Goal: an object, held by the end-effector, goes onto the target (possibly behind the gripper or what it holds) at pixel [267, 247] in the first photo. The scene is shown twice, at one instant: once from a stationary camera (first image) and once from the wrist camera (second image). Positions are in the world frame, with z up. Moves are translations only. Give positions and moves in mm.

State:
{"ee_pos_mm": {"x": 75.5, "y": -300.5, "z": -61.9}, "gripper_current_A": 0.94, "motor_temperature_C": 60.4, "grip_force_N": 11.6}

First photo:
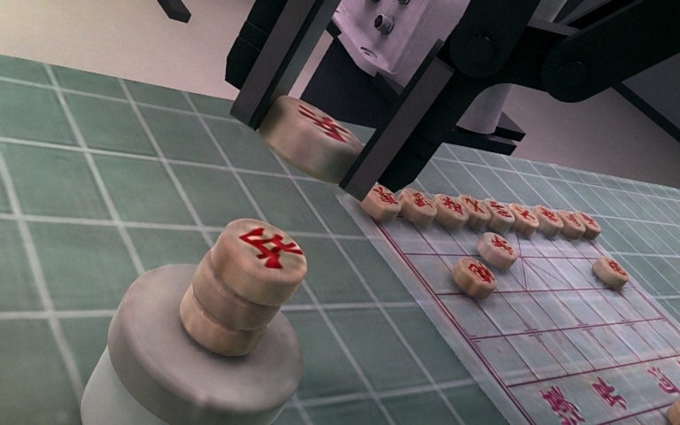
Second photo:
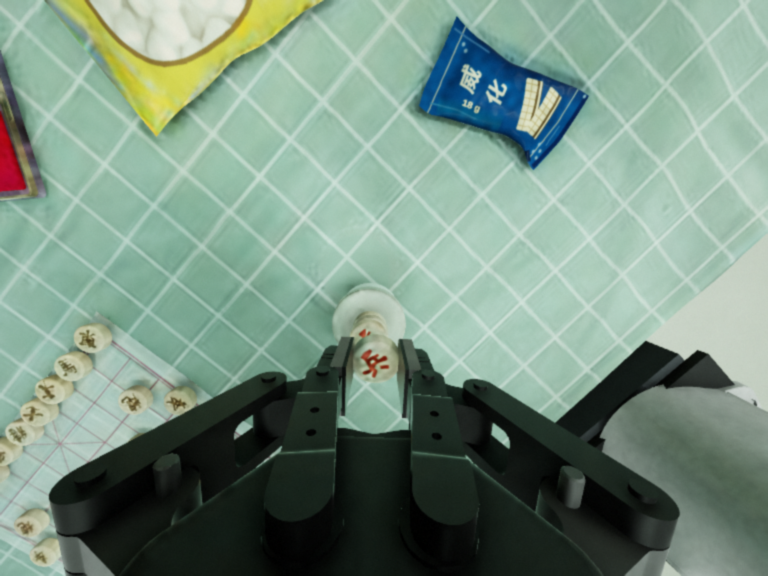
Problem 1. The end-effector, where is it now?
{"x": 75.5, "y": -300.5, "z": -61.9}
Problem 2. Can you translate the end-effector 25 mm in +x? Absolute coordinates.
{"x": 100.5, "y": -300.5, "z": -61.9}
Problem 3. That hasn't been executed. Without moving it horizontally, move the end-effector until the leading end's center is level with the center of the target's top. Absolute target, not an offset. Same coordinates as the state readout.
{"x": 75.5, "y": -300.5, "z": -91.9}
